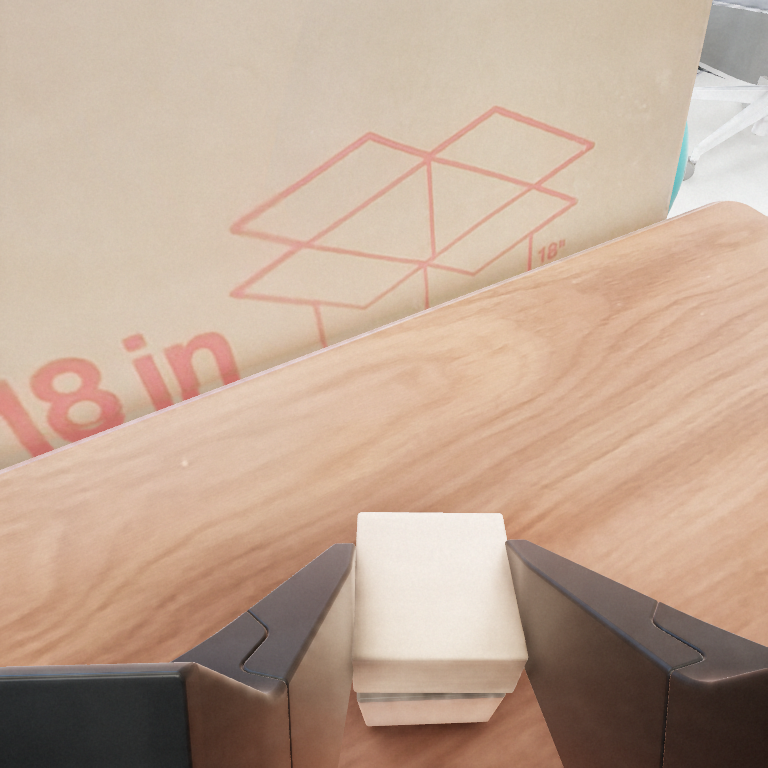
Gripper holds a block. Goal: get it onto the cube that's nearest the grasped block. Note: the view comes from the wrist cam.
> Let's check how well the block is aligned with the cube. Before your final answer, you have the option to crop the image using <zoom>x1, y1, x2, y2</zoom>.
<zoom>290, 448, 610, 768</zoom>
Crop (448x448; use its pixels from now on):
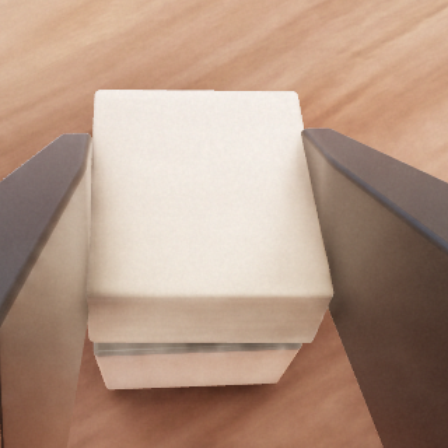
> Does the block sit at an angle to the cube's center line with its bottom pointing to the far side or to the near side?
Near side
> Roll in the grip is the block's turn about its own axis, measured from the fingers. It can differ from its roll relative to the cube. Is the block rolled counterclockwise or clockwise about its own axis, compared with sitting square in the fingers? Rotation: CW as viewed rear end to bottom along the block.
Clockwise
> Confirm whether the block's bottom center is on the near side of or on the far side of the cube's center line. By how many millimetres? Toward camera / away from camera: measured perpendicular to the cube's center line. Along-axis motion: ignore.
Near side, 0.4 mm
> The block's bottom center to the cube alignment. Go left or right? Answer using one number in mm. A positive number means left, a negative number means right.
0.4
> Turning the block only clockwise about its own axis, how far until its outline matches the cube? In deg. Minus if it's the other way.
-1
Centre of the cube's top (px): [191, 241]
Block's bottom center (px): [195, 236]
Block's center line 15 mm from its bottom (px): [201, 183]
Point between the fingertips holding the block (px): [183, 170]
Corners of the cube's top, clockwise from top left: [95, 146], [276, 143], [304, 352], [91, 356]
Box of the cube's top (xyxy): [91, 143, 304, 356]
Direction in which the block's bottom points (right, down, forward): [0.00, 0.74, 0.67]
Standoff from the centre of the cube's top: 4.1 mm
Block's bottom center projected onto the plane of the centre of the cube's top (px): [193, 244]
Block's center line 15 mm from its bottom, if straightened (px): [201, 200]
